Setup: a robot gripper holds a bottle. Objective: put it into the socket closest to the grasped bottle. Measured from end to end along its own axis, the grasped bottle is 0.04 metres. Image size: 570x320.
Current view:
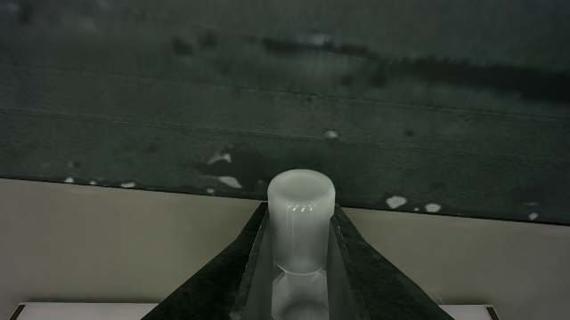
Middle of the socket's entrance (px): (305, 297)
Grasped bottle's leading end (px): (301, 272)
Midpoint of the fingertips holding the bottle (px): (300, 240)
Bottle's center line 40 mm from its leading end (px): (301, 184)
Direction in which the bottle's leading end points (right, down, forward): [0.02, 0.85, 0.53]
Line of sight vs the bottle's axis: 40 deg
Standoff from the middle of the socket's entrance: 8 mm
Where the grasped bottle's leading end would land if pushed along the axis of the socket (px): (301, 285)

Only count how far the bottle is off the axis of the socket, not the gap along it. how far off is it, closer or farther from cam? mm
farther, 5 mm

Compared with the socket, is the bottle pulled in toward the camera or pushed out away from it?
Pushed out

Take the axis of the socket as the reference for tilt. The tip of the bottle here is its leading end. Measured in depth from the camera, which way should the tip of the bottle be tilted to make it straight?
Away from the camera
